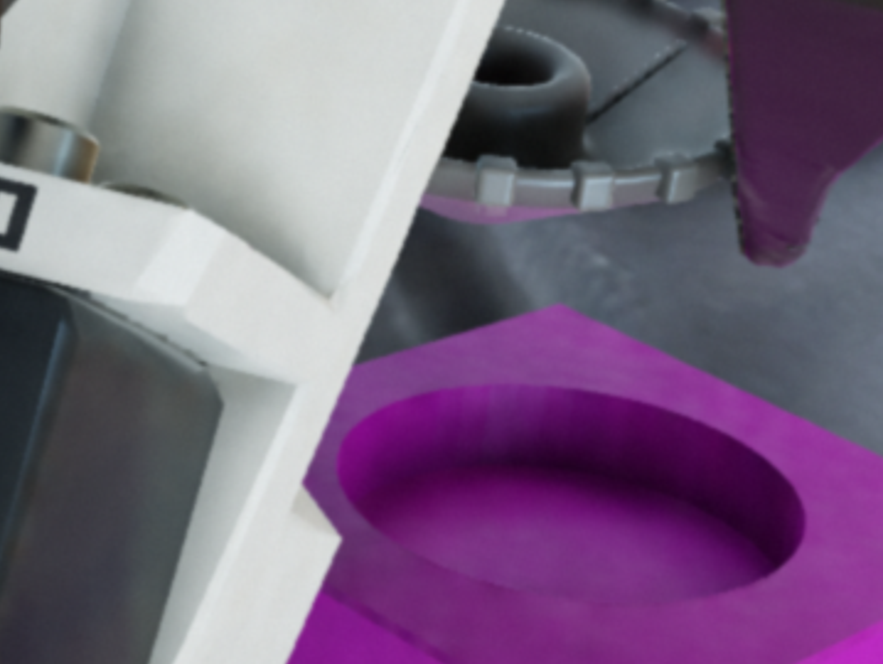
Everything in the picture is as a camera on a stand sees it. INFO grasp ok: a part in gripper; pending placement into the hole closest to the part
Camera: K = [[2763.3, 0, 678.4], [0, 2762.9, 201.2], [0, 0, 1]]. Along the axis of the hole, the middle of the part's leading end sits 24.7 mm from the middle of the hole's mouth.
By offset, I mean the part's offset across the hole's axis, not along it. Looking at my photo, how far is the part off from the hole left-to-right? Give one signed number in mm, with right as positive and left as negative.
-12.8 mm
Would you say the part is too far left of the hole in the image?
Yes
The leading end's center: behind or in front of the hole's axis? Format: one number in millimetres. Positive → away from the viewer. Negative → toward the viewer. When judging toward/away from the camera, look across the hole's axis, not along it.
5.5
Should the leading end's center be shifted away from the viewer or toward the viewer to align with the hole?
toward
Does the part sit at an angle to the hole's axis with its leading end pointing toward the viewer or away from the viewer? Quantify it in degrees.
4° away
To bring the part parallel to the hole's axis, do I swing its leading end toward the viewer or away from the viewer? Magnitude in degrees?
4° toward
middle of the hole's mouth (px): (572, 485)
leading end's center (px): (473, 197)
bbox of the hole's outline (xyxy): [336, 384, 805, 602]
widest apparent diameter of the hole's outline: 473 px
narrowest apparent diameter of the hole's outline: 208 px
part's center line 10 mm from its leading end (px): (488, 97)
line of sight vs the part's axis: 66°
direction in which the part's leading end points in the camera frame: [-0.16, 0.90, 0.40]
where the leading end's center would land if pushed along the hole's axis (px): (440, 441)
